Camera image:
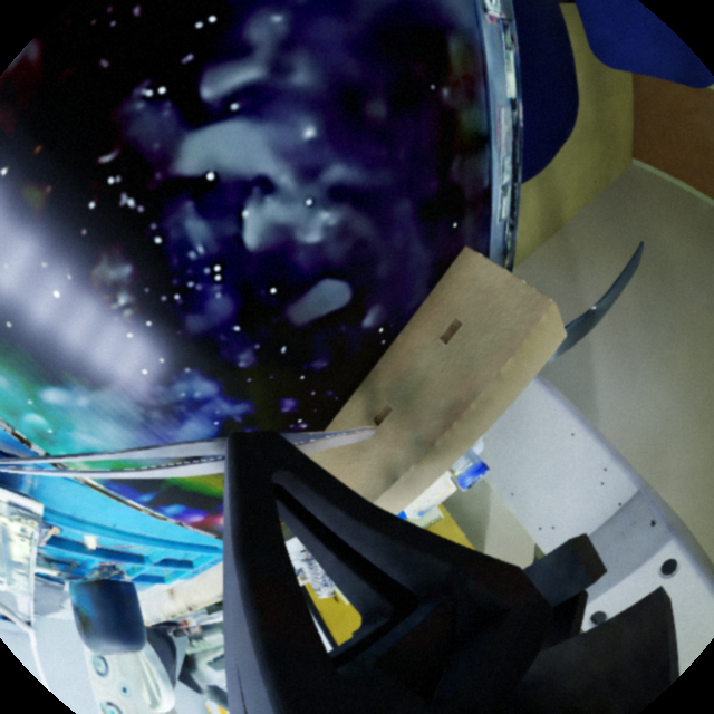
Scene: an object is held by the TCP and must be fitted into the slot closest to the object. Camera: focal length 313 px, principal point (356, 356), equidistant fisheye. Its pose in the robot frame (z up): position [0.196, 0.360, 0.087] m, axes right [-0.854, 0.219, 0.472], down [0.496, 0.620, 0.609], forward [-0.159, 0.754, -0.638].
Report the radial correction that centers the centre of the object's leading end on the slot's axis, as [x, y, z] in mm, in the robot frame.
[-6.0, -4.3, -2.6]

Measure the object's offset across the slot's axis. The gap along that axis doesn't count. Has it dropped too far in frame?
Yes

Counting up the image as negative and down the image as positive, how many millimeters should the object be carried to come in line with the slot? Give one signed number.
-7 mm

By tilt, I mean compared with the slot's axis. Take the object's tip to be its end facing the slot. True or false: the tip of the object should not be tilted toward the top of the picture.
True

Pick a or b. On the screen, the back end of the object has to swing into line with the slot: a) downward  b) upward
b

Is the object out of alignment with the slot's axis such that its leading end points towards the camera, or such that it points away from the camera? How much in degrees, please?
away, 1°

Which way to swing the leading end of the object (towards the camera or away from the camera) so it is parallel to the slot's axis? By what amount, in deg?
towards, 1°

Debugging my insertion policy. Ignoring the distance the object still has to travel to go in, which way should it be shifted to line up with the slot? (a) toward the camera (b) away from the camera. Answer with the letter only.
a

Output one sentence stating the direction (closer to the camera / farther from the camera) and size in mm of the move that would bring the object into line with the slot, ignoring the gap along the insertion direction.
Move it 3 mm closer to the camera.

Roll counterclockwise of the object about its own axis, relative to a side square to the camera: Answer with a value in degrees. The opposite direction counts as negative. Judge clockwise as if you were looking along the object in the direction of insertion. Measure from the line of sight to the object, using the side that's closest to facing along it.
25

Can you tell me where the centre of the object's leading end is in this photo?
(370, 432)

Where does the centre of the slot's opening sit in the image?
(382, 415)

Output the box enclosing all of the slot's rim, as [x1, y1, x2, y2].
[372, 403, 392, 427]

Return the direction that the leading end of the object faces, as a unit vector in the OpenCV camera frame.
[0.67, 0.06, 0.74]

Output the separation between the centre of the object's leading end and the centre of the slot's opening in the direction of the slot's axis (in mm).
3 mm

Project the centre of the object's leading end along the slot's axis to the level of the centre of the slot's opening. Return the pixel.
(374, 432)
